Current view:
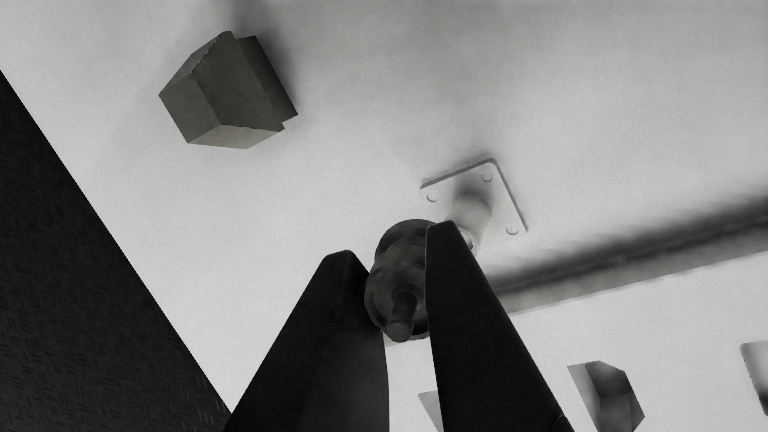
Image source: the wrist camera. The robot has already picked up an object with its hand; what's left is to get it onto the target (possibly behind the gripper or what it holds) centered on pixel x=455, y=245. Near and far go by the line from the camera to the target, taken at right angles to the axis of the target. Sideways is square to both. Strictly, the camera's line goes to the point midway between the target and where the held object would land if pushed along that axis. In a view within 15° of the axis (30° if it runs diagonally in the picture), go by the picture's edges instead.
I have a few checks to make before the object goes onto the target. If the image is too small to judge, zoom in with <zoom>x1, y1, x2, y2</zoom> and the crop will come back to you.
<zoom>310, 190, 510, 390</zoom>
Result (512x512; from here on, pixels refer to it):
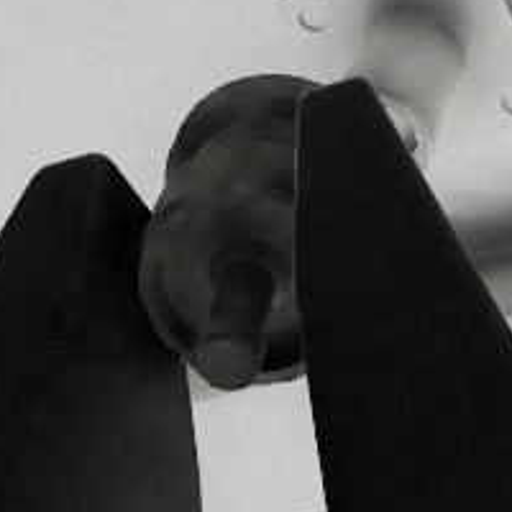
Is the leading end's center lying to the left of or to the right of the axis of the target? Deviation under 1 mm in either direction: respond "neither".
left
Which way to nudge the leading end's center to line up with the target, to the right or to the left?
right
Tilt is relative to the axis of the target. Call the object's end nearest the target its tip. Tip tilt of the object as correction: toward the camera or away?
As correction, the tip should be tilted 5° toward the camera.
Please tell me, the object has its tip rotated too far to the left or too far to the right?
Too far to the left.
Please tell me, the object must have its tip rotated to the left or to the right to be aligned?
To the right.
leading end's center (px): (279, 170)
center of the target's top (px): (372, 142)
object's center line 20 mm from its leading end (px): (232, 339)
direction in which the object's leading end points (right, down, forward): [0.19, -0.38, 0.90]
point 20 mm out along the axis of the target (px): (296, 297)
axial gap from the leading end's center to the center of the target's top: 7 mm
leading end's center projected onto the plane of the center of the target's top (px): (307, 123)
